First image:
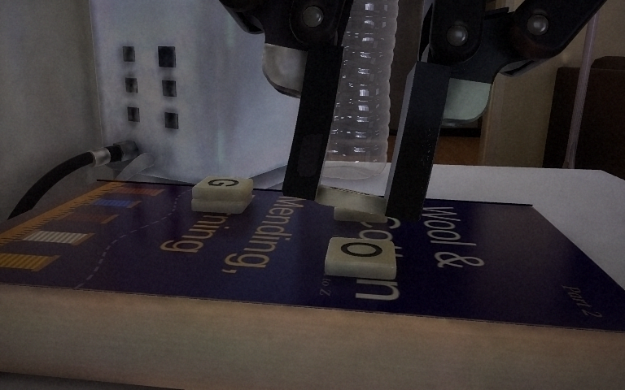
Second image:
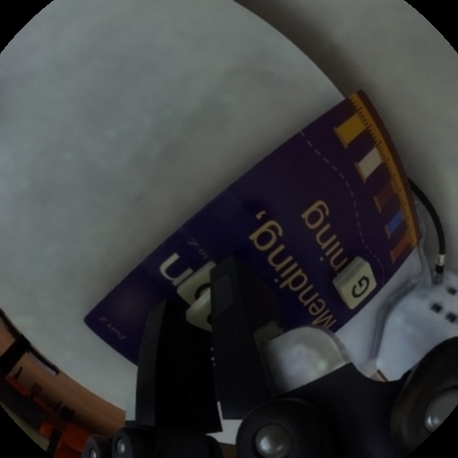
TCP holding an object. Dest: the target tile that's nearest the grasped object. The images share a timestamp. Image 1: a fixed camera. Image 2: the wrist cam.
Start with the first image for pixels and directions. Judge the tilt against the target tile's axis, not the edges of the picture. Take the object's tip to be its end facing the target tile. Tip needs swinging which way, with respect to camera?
Away from the camera.

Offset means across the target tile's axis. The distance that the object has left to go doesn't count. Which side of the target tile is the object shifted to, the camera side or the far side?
The far side, 1.4 mm.

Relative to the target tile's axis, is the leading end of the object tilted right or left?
left

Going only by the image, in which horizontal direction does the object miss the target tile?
Leftward

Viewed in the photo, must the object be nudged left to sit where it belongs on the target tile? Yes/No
No

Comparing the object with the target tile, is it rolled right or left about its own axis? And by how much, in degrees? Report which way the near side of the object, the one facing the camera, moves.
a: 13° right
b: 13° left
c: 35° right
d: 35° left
a
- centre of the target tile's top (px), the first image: (361, 249)
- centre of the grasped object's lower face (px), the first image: (346, 206)
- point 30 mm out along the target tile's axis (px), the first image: (367, 144)
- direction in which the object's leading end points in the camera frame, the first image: [-0.19, 0.98, 0.06]
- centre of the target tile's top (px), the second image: (209, 294)
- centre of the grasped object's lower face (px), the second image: (222, 307)
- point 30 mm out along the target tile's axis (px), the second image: (211, 350)
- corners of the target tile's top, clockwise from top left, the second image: (174, 292), (211, 263), (243, 296), (207, 321)
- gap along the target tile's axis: 12.1 mm
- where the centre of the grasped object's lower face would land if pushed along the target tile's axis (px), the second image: (220, 290)
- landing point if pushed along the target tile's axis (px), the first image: (344, 246)

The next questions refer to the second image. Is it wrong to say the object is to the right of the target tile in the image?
No

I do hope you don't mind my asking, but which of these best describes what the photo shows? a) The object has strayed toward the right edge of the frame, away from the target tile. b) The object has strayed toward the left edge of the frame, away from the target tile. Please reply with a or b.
a
